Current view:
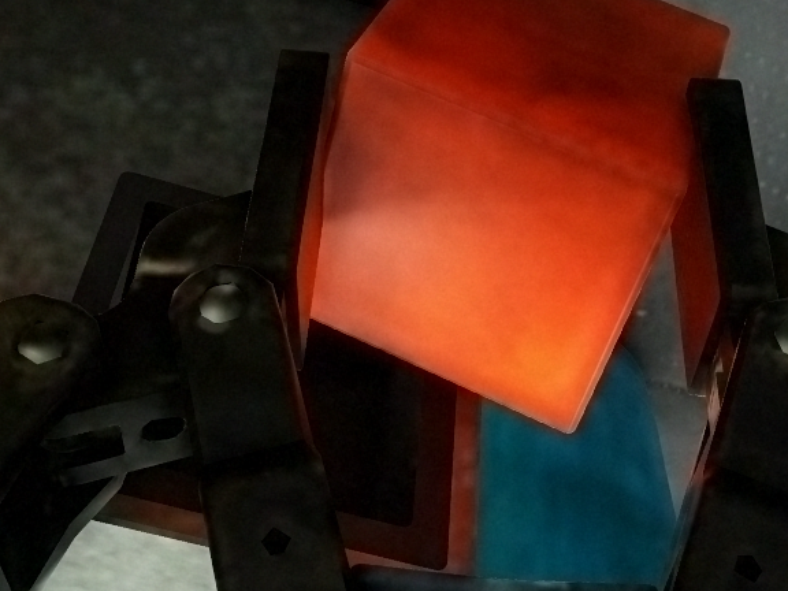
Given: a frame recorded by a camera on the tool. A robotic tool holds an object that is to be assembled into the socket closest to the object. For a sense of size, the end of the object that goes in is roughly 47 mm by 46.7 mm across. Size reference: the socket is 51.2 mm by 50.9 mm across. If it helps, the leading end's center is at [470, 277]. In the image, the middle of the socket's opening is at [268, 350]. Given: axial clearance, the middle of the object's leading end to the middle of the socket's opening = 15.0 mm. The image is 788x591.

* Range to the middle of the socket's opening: 20.6 cm
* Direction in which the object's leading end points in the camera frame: [-0.26, 0.79, 0.56]
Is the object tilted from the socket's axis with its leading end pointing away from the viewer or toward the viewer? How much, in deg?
1 deg toward
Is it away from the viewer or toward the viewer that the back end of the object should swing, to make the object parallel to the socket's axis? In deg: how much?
1 deg toward
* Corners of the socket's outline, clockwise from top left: [147, 199], [432, 277], [411, 528], [58, 443]
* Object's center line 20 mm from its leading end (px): [504, 185]
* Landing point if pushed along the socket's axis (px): [441, 337]
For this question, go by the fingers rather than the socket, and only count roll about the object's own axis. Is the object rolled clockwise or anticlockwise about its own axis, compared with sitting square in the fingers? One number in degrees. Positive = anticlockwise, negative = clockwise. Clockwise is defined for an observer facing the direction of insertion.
-17
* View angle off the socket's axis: 41 deg
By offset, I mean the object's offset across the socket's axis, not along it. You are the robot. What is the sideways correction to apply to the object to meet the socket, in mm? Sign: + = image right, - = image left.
-25.0 mm
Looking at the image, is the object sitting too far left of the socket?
No
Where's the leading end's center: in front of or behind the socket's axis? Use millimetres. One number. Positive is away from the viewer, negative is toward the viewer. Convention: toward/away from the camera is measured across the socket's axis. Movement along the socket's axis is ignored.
17.5
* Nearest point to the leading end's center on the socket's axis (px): [291, 287]
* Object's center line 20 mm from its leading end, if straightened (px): [512, 190]
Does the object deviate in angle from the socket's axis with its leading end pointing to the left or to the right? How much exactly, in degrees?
4 deg right
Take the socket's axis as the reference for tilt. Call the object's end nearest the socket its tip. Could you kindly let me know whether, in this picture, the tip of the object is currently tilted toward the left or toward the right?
The tip is tilted toward the right.
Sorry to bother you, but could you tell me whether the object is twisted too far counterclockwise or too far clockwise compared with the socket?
Clockwise
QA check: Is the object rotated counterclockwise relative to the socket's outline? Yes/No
No
